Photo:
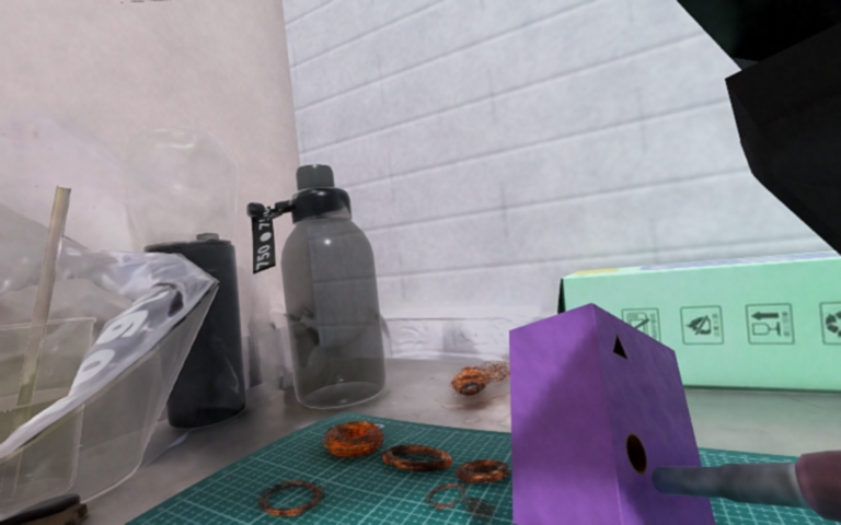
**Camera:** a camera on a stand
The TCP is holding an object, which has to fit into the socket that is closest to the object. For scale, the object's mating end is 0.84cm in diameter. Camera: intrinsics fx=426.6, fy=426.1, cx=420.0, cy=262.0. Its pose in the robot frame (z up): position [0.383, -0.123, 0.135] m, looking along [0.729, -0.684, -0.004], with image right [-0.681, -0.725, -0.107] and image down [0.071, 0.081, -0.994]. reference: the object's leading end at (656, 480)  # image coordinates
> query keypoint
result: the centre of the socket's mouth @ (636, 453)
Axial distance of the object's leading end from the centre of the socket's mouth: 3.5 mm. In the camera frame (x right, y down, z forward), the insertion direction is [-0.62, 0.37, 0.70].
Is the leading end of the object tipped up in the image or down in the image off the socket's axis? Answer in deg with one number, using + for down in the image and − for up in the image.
-3
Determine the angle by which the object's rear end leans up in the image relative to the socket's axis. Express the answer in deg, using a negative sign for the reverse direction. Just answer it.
-3
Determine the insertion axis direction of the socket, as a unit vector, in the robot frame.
[0.95, 0.00, -0.30]
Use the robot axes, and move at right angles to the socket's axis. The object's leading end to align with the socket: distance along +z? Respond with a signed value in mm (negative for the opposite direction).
5.8
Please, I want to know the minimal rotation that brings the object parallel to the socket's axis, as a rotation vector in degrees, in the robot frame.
[0, 3, 0]
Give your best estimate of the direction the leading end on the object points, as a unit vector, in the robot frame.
[0.97, 0.00, -0.26]
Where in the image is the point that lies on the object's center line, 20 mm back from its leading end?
(747, 483)
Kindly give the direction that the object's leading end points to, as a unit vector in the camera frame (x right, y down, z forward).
[-0.63, 0.32, 0.71]
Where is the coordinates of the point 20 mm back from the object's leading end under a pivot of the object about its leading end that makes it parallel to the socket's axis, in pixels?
(746, 478)
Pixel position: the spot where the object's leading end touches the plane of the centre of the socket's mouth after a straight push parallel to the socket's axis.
(643, 480)
